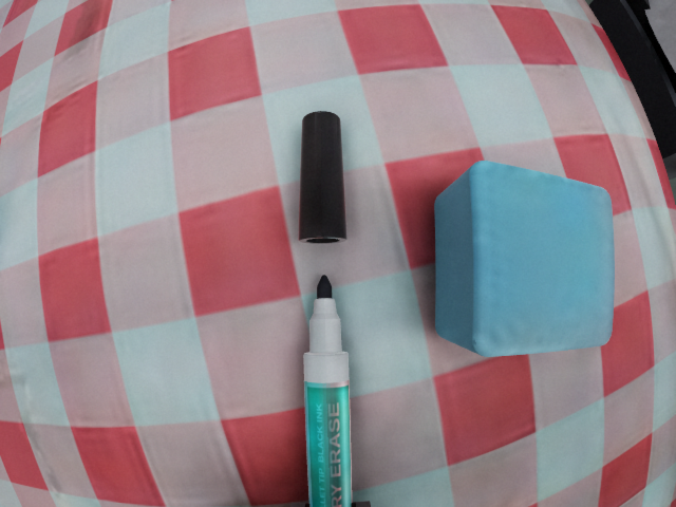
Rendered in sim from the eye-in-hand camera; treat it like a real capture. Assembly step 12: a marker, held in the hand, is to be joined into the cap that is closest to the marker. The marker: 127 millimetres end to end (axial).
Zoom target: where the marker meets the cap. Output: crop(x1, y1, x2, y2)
crop(250, 190, 420, 360)
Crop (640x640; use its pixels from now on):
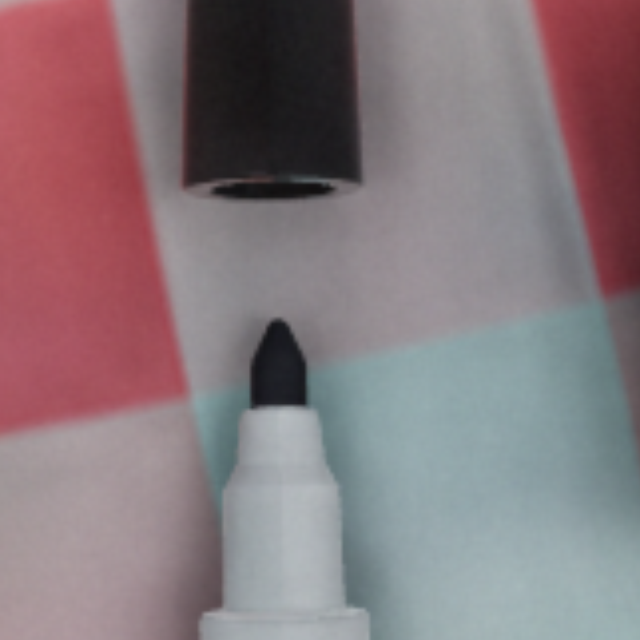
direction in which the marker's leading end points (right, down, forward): [-0.03, -0.98, 0.22]
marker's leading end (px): x=277, y=319
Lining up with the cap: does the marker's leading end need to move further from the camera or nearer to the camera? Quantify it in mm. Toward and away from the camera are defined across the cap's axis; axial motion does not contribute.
Can't tell exactly from this view: probably between 14.0 mm nearer and 2.0 mm nearer. A closer look or another angle would help.
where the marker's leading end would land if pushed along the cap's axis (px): x=275, y=196
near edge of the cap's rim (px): x=273, y=181
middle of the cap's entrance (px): x=273, y=190
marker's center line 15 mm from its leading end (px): x=281, y=485
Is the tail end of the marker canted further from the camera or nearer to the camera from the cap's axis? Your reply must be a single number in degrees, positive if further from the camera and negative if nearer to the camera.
-7
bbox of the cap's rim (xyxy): [211, 181, 335, 197]
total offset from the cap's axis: 4.5 mm
